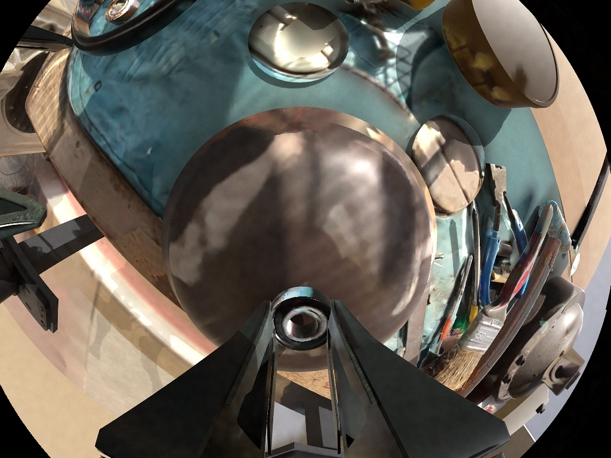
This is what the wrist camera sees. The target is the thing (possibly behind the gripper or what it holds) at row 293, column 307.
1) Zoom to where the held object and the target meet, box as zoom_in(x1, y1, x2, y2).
zoom_in(150, 140, 410, 400)
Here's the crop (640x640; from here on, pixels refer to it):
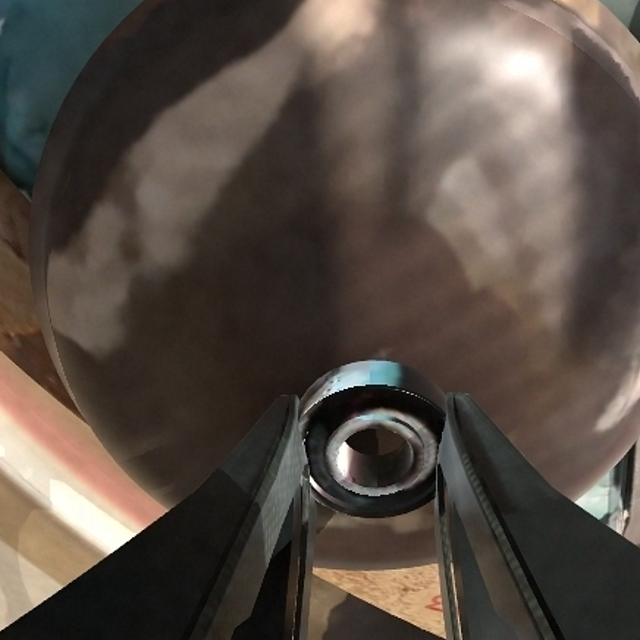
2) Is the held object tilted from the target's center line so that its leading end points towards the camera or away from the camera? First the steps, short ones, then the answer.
If it were straight, the held object would be seen about 38° from end-on
It's seen about 34° from end-on
Its rear end leans 38 - 34 = 4° towards the camera, so its leading end points away from the camera
Answer: away
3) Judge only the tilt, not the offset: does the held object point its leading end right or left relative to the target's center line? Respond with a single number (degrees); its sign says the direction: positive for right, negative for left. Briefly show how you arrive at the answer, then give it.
Leading end at [374, 428]
10 mm back along its center line: [375, 462]
If it were straight, that would be at [377, 465]
The difference has a component of 1.1 px left
At about 6.23 px/mm, that's 1.1 / 6.23 = 0.2 mm
Its rear end leans asin(0.2 / 10) = 1° that way, so its leading end points right
Answer: +1
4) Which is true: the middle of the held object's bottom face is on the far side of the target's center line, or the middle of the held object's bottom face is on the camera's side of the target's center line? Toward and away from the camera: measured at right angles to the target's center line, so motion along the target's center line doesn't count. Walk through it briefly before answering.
Leading end at [374, 428], target at [387, 376]
Gap along the axis ≈ 18.3 mm
Pushed straight on, it lands at [370, 373]
Its miss has a component of 4.8 px towards the camera
Scale that way ≈ 4.11 px/mm
Offset = 4.8 / 4.11 = 1.2 mm
Answer: camera's side
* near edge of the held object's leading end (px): [367, 358]
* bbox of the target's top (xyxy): [202, 194, 566, 507]
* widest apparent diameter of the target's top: 365 px
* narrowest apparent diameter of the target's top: 312 px
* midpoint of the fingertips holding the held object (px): [369, 426]
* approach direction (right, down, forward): [-0.06, -0.29, 0.95]
